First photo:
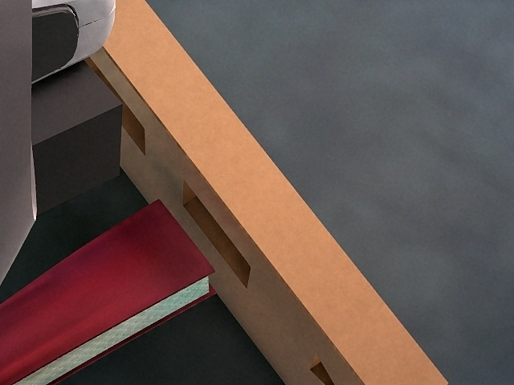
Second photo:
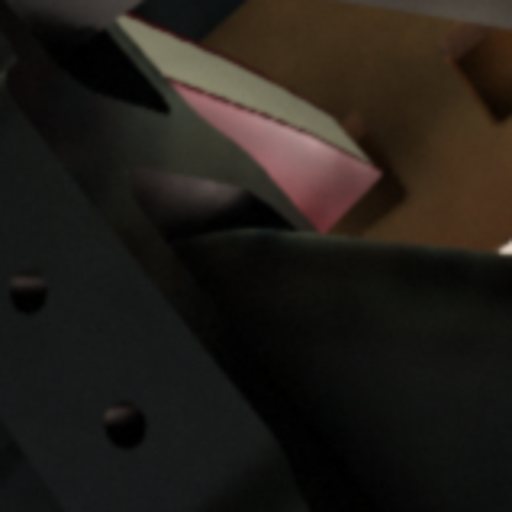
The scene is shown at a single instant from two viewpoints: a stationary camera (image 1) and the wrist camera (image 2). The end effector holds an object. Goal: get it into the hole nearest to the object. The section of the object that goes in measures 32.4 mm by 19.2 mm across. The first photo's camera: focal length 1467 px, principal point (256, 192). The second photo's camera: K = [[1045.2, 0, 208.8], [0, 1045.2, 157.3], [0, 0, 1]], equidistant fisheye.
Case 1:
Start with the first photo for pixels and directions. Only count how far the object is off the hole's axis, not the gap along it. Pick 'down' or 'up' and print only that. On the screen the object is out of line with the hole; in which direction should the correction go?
down
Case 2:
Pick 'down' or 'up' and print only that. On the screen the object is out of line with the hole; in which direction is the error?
up
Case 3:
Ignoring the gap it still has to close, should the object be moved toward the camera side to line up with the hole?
No
